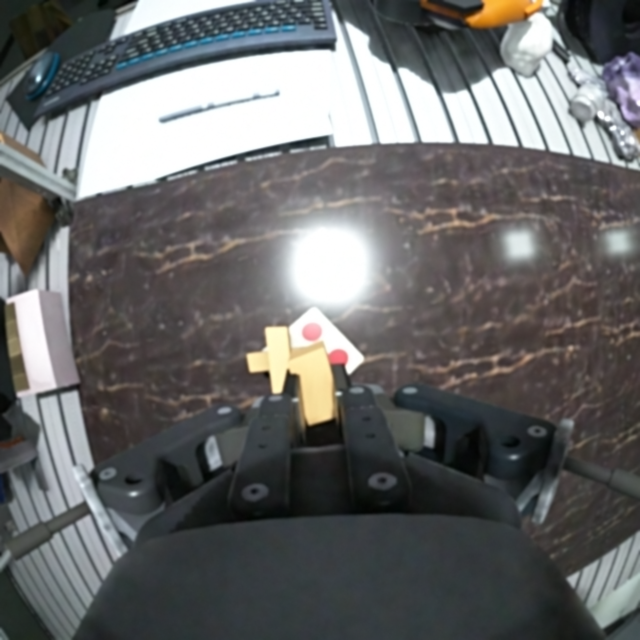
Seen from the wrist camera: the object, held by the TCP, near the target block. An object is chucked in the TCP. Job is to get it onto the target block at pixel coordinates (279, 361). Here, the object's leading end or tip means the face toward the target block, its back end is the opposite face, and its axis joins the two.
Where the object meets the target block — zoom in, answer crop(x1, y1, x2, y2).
crop(230, 310, 390, 470)
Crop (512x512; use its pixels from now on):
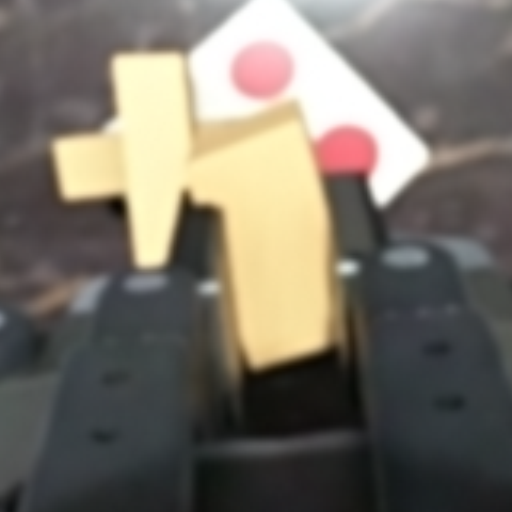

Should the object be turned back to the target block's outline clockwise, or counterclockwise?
clockwise

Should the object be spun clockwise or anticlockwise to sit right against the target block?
clockwise

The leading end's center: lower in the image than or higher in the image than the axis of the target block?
lower

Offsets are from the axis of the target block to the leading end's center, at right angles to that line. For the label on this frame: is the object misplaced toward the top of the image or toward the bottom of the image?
Bottom

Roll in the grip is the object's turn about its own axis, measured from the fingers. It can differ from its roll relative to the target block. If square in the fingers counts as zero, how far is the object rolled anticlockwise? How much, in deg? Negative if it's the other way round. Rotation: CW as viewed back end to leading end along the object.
10.4

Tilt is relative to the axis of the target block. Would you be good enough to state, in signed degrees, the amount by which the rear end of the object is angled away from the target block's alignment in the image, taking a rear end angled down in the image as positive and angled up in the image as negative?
+13.8°

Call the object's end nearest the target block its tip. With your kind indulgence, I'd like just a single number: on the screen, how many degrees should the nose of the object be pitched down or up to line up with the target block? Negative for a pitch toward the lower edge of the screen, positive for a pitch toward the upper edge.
-13.8°
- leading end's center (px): (276, 213)
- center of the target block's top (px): (159, 164)
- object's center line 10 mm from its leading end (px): (275, 238)
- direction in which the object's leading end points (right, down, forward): [0.00, -0.22, 0.98]

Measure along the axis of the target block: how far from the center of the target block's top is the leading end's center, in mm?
Can't tell exactly from nearly end-on: probably 27 to 48 mm. A side view would help.
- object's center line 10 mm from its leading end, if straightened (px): (275, 223)
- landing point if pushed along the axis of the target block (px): (279, 188)
